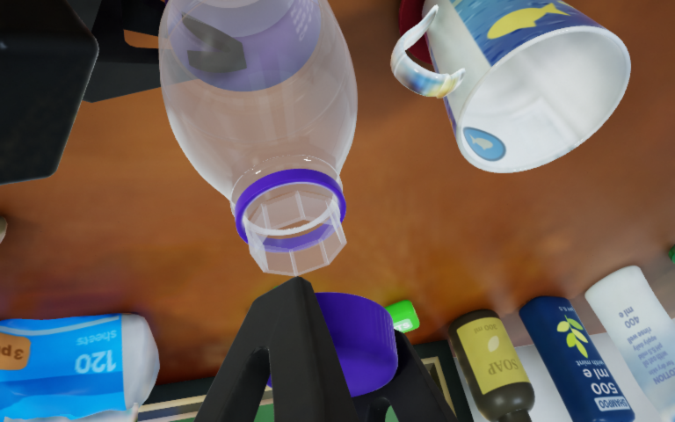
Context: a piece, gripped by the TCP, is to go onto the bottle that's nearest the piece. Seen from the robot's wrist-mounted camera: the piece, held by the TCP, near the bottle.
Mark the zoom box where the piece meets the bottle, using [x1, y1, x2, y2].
[210, 180, 430, 400]
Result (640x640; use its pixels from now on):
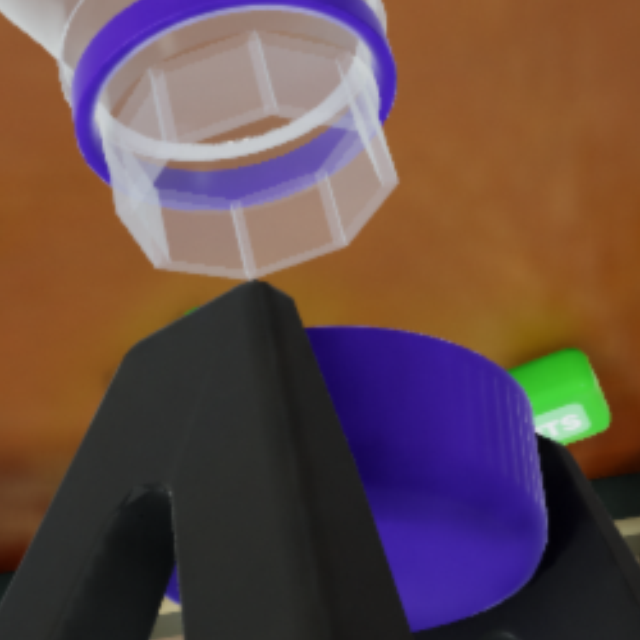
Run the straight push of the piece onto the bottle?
Not yet. Swing the piece's tail end 12° right, pivoting on its leading end. Move the piece 2 mm left. Then slide it straight on.
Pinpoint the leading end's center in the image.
(339, 425)
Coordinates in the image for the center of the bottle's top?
(260, 198)
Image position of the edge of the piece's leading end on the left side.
(148, 437)
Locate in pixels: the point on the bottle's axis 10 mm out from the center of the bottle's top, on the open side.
(282, 295)
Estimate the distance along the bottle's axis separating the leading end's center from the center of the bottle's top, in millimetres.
23 mm
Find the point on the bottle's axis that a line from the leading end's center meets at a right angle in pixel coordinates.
(314, 433)
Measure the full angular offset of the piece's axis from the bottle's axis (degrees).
12°
